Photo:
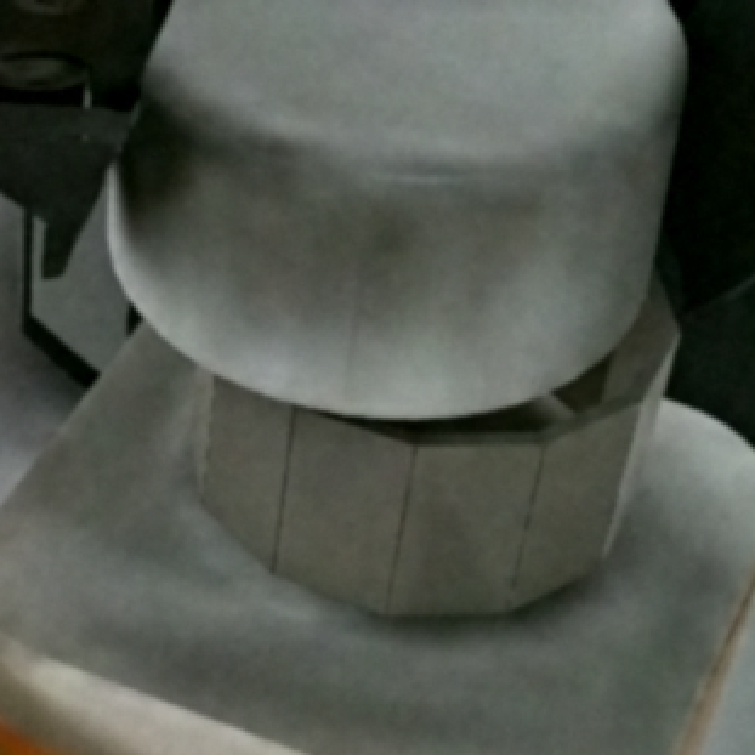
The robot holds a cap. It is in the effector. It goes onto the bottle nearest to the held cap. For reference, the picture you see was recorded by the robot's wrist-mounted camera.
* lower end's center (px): (374, 255)
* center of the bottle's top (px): (439, 297)
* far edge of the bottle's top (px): (459, 167)
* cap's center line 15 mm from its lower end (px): (399, 87)
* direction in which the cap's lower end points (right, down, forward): [-0.02, 0.67, 0.74]
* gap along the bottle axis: 1.9 mm
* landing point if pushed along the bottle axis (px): (371, 274)
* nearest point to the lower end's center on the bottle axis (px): (443, 278)
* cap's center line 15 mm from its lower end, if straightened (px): (400, 86)
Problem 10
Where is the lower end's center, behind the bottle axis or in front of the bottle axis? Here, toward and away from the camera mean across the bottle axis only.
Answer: behind
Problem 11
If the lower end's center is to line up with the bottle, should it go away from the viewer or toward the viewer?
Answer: toward
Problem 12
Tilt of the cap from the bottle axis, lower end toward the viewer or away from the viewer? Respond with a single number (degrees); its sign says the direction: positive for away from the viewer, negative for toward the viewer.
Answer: 0
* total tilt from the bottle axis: 0°
